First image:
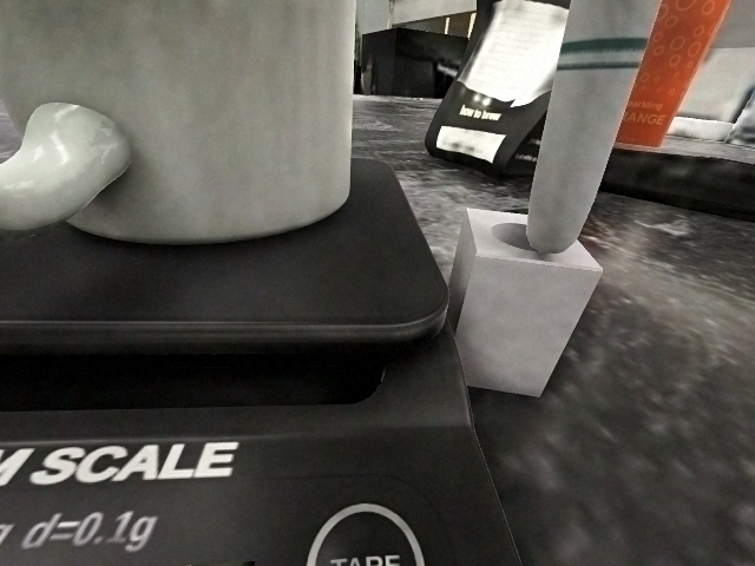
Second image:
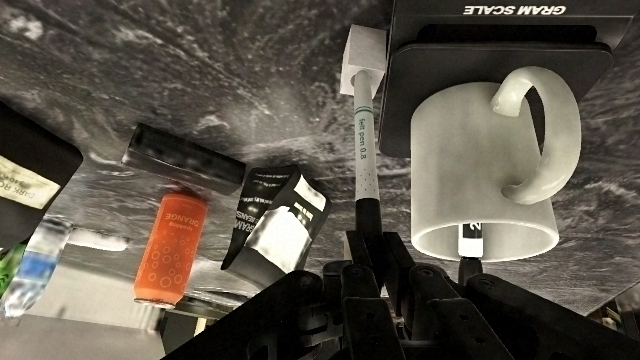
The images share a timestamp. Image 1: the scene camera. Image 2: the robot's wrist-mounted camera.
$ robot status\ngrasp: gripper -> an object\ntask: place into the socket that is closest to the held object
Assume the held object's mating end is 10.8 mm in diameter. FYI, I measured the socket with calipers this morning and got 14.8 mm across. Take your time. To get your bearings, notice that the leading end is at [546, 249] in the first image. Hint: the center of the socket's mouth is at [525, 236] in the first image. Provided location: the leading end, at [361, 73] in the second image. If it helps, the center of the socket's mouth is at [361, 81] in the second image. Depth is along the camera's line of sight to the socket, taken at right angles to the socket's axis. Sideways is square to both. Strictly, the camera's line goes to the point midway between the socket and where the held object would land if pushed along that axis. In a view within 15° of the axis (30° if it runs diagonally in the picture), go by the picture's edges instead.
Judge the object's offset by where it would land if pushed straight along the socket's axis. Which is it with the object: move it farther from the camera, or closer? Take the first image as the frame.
Move it farther from the camera, 6.9 mm.
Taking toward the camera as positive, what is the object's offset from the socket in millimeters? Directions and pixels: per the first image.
6.9 mm
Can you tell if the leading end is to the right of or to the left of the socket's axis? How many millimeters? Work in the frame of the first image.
4.8 mm right
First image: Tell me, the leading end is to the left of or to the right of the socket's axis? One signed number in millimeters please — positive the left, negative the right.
-4.8
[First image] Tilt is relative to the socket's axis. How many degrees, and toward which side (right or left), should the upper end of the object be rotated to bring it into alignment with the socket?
5.0° to the right
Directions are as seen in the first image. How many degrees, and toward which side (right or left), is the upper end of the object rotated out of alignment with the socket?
5.0° to the left
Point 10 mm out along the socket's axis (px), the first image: [540, 191]
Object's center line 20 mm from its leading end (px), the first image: [576, 139]
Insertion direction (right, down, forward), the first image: [-0.07, 0.84, 0.54]
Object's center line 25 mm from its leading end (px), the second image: [363, 105]
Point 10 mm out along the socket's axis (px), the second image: [361, 93]
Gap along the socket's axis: 1.0 mm
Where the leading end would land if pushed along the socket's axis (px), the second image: [362, 71]
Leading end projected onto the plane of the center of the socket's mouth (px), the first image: [545, 254]
